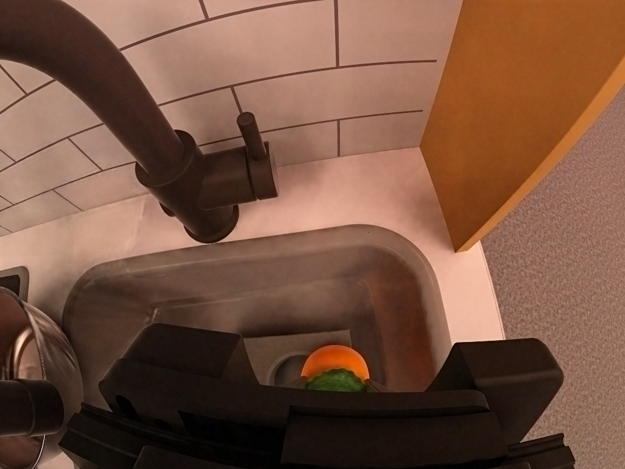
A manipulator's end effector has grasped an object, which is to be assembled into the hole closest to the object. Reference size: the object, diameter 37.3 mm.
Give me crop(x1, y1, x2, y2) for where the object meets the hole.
crop(200, 239, 430, 469)
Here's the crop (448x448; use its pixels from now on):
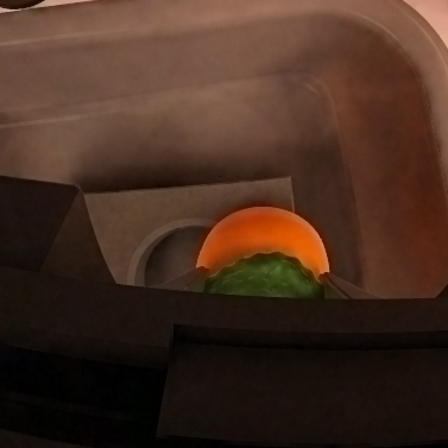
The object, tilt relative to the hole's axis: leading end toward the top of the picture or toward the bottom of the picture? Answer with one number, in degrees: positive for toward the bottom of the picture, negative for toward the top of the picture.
-14
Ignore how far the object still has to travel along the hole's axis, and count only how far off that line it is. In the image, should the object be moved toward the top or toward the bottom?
Bottom
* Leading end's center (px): [263, 264]
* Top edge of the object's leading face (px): [262, 204]
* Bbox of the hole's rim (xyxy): [134, 225, 257, 344]
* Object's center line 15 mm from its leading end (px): [262, 281]
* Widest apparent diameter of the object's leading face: 125 px
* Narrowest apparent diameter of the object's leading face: 114 px
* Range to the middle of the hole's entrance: 19.9 cm
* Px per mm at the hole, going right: 3.3
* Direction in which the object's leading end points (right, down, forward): [0.09, 0.12, 0.99]
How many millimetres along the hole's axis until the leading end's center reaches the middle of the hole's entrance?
Unclear from nearly end-on: probably 1 to 22 mm. A side view would help.
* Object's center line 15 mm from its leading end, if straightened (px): [263, 267]
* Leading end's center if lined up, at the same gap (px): [192, 287]
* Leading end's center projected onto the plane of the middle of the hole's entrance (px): [263, 262]
